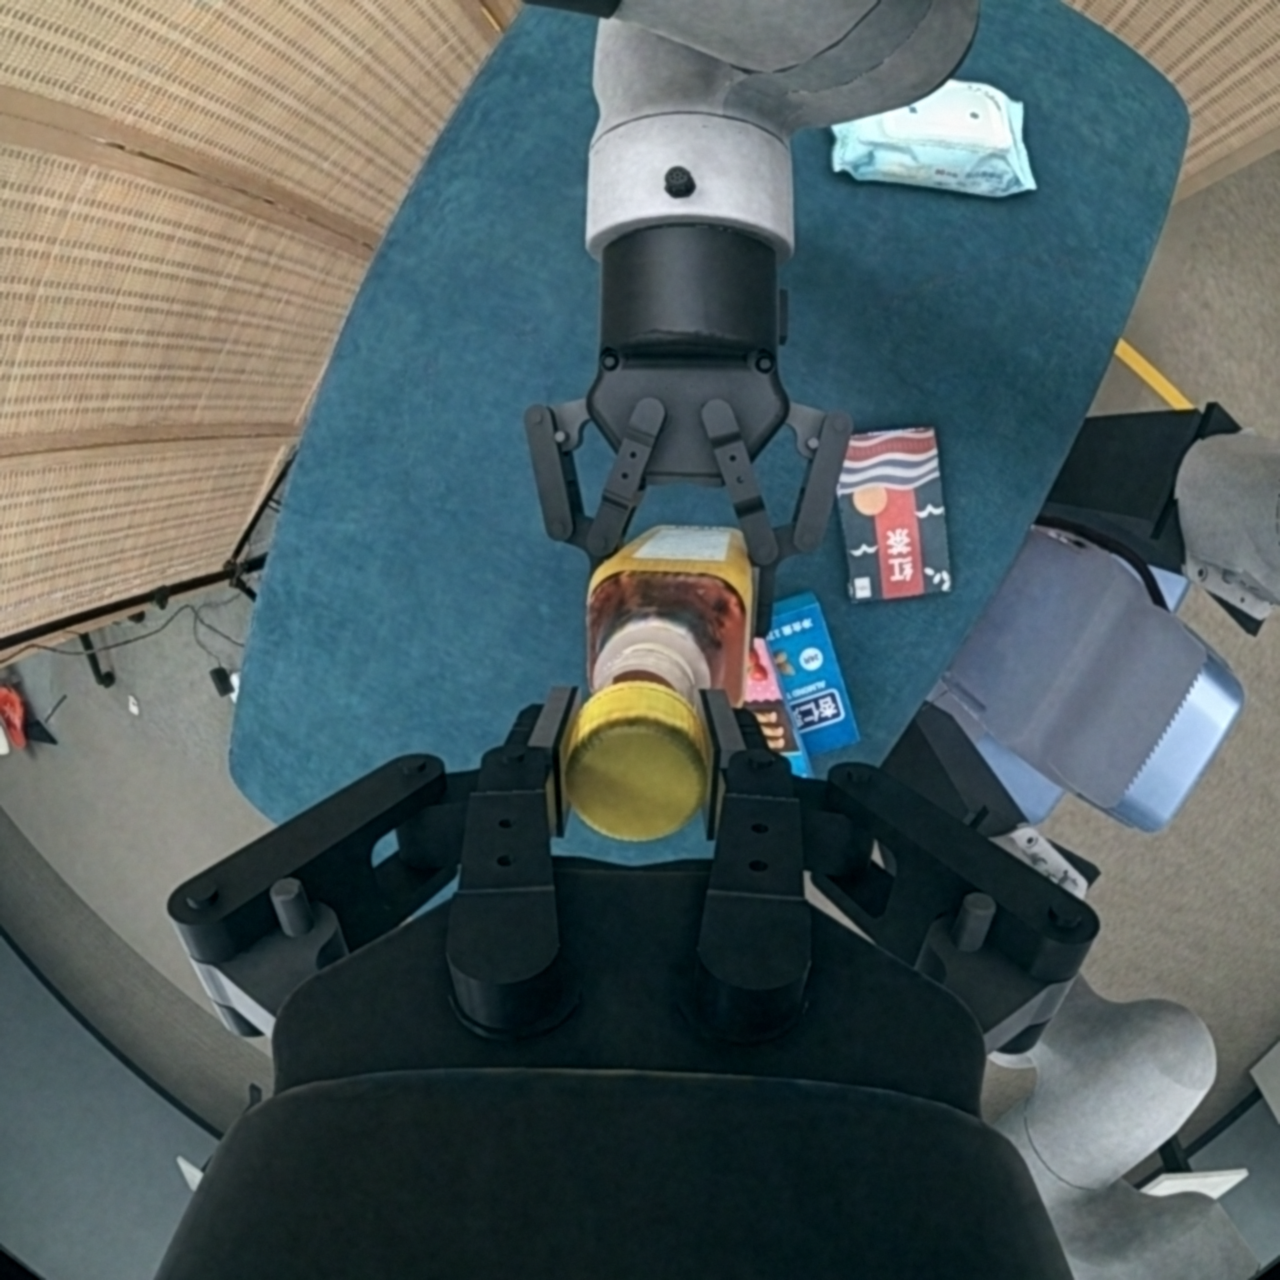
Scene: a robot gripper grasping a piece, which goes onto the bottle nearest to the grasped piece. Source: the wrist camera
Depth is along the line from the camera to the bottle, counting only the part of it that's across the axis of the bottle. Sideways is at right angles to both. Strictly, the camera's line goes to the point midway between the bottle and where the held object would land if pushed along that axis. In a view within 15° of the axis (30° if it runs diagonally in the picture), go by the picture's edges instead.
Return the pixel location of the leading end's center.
(637, 738)
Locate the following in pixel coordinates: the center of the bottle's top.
(640, 709)
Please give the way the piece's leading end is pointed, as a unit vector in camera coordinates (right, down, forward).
[0.01, -0.34, 0.94]
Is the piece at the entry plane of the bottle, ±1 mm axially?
no
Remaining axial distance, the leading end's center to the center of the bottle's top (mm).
12.8 mm
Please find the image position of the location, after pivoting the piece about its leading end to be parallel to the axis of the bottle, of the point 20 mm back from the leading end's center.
(622, 777)
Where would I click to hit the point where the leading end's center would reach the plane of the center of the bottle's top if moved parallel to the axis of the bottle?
(645, 718)
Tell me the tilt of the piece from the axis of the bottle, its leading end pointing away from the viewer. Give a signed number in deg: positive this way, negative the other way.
-1
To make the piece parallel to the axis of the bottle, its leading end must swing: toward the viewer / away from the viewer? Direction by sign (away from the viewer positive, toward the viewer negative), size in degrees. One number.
1
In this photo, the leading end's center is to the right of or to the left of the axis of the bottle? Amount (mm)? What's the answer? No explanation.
right, 2.2 mm
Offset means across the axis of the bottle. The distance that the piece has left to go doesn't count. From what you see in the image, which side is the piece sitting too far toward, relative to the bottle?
The right
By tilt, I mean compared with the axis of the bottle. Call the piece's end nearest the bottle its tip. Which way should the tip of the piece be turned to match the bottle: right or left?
Right
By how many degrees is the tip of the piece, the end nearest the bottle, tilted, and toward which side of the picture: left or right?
10° to the left
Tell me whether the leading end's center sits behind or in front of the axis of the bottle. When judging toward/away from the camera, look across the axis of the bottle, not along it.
behind
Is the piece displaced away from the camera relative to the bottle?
Yes
